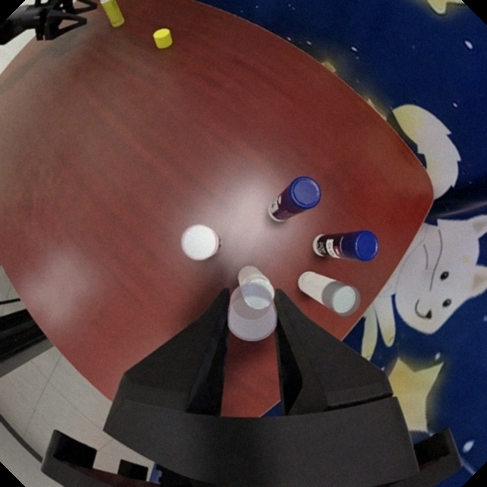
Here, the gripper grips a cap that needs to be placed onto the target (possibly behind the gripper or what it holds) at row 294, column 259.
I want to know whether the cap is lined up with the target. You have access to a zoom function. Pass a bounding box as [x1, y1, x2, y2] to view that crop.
[210, 250, 310, 350]
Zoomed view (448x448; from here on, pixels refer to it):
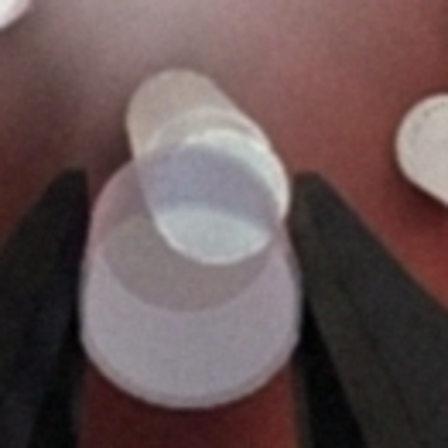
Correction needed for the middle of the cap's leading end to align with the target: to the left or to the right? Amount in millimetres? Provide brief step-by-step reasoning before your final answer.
Leading end at (187, 233), target at (220, 198)
Gap along the axis ≈ 30.0 mm
Pushed straight on, it lands at (170, 186)
Its miss has a component of 50.2 px to the left
Scale that way ≈ 6.18 px/mm
Offset = 50.2 / 6.18 = 8.1 mm
Answer: Right, 8.1 mm
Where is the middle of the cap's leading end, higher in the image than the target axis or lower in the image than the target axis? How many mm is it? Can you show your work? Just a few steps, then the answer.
Leading end at (187, 233), target at (220, 198)
Gap along the axis ≈ 30.0 mm
Pushed straight on, it lands at (170, 186)
Its miss has a component of 12.9 px toward the top of the picture
Scale that way ≈ 6.01 px/mm
Offset = 12.9 / 6.01 = 2.1 mm
Answer: Higher, 2.1 mm
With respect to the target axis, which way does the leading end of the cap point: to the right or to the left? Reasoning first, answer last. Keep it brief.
Leading end at (187, 233)
20 mm back along its center line: (189, 294)
If it were straight, that would be at (202, 278)
The difference has a component of 12.6 px to the left
At about 8.84 px/mm, that's 12.6 / 8.84 = 1.4 mm
Its back end leans asin(1.4 / 20) = 4° that way, so its leading end points to the right
Answer: Right
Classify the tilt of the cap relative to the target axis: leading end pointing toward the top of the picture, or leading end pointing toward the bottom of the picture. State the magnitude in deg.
Up, 6°
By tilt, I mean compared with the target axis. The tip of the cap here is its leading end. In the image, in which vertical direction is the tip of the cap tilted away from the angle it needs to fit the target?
Up
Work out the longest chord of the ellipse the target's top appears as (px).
139 px
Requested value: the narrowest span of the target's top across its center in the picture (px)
132 px
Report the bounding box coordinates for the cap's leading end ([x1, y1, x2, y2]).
[92, 143, 281, 318]
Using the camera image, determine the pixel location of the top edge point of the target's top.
(221, 129)
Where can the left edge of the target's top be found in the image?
(151, 199)
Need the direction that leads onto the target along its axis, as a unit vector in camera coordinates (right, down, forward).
[-0.05, 0.00, 1.00]
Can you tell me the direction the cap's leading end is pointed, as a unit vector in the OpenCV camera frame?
[0.02, -0.10, 1.00]
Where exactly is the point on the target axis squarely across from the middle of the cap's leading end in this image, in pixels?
(247, 247)
